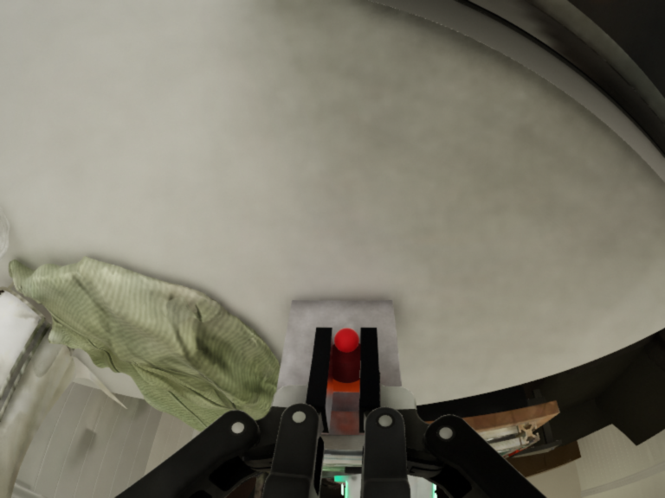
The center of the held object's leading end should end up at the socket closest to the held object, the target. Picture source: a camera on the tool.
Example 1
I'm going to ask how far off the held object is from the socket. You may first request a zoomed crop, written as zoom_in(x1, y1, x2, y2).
zoom_in(280, 300, 400, 420)
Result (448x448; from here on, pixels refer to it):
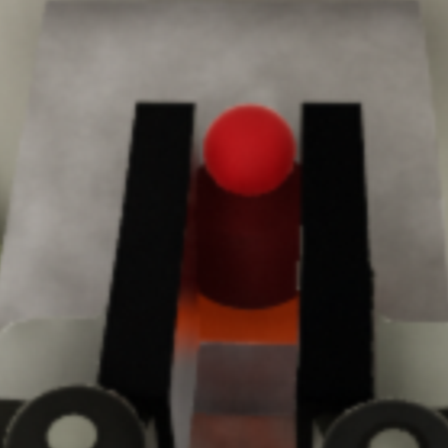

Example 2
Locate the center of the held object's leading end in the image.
x=252, y=301

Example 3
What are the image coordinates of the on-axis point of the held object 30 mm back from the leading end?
x=249, y=120

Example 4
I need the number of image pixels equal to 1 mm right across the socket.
7.9

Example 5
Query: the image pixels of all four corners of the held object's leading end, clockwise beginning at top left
x=183, y=252, x=326, y=255, x=327, y=351, x=171, y=348

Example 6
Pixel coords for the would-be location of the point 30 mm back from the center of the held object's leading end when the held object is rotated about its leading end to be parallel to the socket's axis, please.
x=250, y=173

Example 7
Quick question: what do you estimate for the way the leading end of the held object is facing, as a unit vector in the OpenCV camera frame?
[0.04, 0.90, 0.43]

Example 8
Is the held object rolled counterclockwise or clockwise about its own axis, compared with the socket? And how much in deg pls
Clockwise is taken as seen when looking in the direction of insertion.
Clockwise, 1°

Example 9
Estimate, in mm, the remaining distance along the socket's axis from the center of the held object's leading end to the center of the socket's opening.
11 mm

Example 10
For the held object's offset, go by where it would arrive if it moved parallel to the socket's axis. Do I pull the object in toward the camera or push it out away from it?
Pull it in toward the camera, 3 mm.

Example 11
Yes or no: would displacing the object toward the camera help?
Yes

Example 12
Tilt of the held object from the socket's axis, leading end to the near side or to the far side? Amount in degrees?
Near side, 13°

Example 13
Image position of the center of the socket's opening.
x=255, y=354

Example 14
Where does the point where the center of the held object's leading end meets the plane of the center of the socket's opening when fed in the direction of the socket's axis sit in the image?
x=252, y=335
